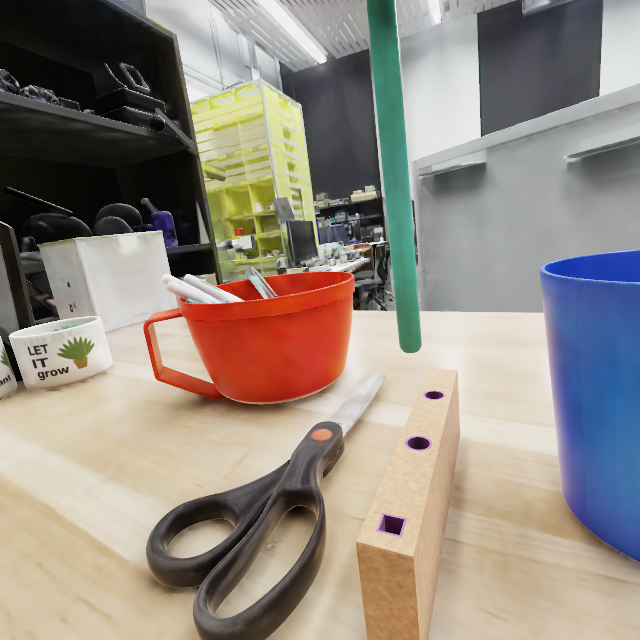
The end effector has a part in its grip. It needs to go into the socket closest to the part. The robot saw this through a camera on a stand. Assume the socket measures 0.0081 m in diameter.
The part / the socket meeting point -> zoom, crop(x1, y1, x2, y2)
crop(300, 240, 580, 520)
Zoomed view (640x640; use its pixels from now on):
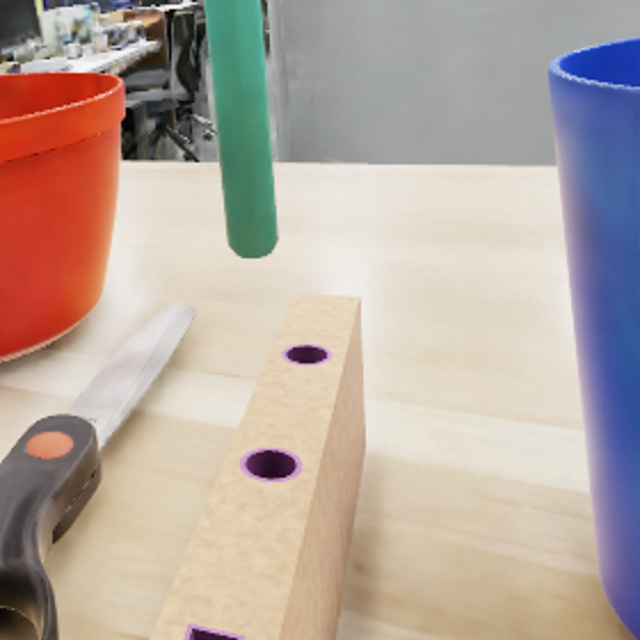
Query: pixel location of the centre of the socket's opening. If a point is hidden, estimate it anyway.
(270, 464)
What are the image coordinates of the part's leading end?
(253, 251)
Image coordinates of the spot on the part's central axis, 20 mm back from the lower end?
(242, 119)
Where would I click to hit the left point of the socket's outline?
(244, 464)
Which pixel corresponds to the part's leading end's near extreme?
(254, 261)
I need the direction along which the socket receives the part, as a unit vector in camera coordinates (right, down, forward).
[0.12, 0.96, 0.23]
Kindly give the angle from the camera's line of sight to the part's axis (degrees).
67
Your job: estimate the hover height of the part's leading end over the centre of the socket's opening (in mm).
37.1
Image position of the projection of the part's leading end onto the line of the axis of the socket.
(256, 245)
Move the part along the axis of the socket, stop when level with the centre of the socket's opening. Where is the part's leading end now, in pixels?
(268, 474)
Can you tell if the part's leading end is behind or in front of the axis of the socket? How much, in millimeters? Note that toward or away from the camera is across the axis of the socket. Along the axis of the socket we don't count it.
2.8 mm in front
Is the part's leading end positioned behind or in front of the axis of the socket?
in front
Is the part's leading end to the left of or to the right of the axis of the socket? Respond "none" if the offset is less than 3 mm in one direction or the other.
none
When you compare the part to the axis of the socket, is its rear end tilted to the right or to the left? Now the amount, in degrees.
1° left
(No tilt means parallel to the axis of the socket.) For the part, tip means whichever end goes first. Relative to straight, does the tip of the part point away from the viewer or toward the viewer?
away
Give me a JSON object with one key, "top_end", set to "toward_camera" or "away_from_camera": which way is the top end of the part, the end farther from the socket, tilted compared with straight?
{"top_end": "toward_camera"}
